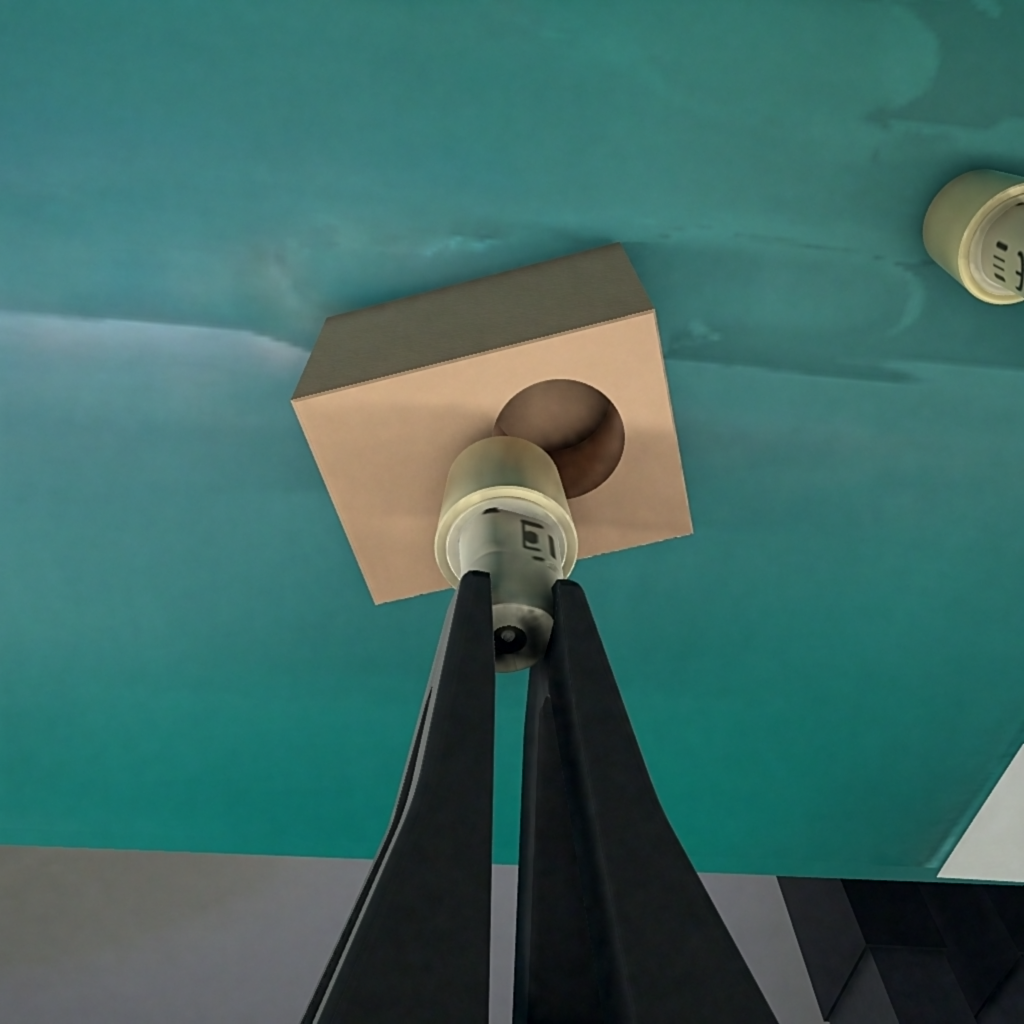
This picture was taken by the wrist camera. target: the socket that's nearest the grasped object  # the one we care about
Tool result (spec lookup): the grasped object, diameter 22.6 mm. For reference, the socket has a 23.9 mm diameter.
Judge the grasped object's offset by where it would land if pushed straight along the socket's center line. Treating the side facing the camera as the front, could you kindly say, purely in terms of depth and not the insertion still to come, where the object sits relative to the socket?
Behind it
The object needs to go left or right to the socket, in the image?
Right
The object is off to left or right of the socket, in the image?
Left
